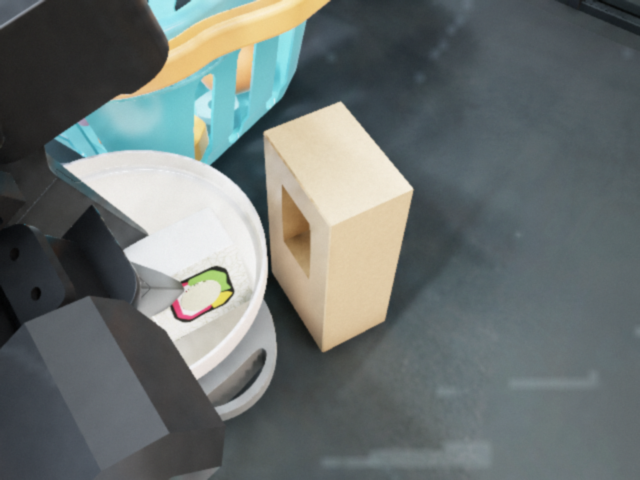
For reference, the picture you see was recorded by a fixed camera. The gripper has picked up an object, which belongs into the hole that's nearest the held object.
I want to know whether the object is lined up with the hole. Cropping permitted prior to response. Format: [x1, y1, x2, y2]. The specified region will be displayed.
[150, 100, 390, 340]
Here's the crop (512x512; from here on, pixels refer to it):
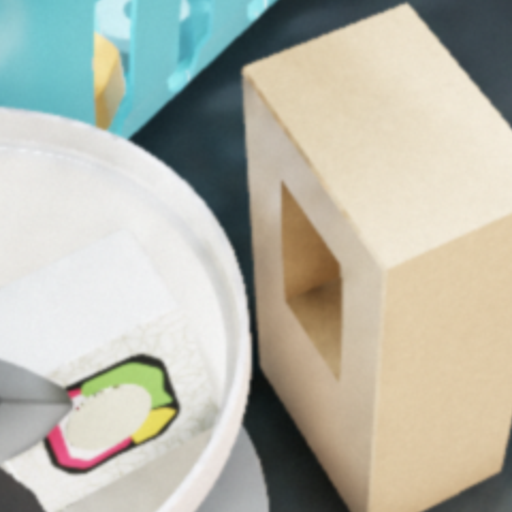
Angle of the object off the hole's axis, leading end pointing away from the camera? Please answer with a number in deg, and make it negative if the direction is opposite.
-4.6
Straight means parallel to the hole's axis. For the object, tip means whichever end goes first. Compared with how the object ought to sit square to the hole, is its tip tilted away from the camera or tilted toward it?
Toward it
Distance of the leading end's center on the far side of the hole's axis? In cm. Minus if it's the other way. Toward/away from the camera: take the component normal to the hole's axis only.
0.22
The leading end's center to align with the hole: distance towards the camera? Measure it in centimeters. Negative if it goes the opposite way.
0.22
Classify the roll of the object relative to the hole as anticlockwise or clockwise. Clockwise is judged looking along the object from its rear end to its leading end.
anticlockwise
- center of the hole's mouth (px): (311, 285)
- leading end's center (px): (178, 325)
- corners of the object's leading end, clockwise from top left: (130, 224), (182, 304), (223, 420), (175, 343)
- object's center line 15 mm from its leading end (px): (103, 365)
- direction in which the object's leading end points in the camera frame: [0.86, -0.46, 0.22]
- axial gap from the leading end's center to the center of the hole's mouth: 2.50 cm
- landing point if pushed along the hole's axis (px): (301, 271)
